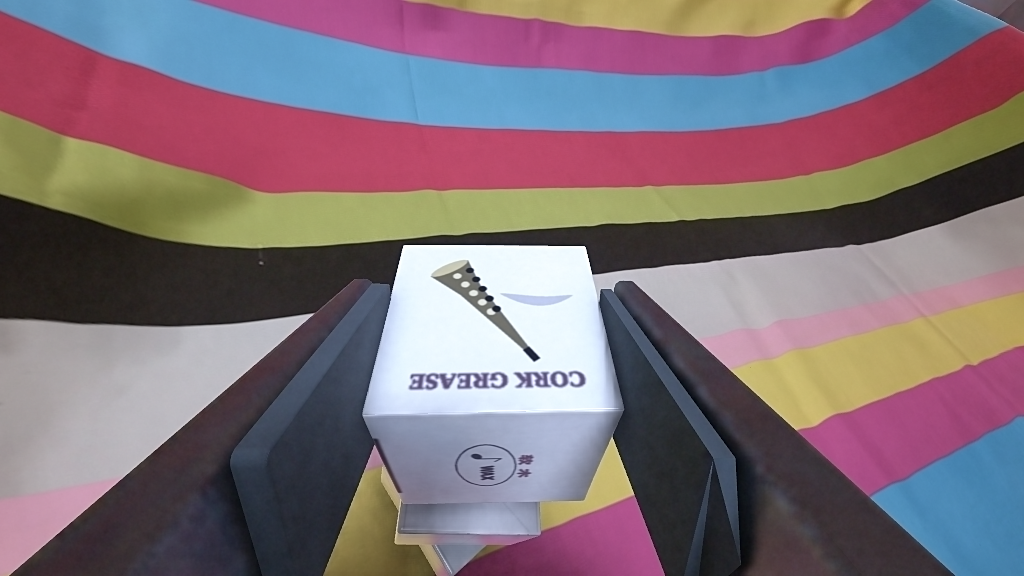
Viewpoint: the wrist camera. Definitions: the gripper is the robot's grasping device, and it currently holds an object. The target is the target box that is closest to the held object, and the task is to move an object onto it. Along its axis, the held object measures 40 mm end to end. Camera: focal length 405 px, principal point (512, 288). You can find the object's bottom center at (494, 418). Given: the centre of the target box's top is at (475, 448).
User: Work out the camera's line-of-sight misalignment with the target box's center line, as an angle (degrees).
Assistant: 18°
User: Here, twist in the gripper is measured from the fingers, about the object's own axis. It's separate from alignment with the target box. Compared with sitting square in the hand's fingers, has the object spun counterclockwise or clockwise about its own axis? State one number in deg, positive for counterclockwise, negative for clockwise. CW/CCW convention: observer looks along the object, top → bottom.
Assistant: 0
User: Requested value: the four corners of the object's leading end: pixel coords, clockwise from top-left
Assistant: (425, 354), (563, 354), (585, 501), (402, 505)
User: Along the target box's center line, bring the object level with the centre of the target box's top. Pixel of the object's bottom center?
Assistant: (473, 448)
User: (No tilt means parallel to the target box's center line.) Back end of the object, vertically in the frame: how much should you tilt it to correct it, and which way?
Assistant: 9°, down
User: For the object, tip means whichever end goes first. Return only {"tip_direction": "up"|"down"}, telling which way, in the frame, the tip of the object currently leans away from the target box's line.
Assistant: {"tip_direction": "down"}
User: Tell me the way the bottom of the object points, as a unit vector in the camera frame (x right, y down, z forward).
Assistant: [-0.03, 0.72, 0.70]
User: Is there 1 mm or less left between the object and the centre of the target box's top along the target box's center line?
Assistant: No
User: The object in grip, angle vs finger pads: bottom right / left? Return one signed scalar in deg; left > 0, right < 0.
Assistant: 0
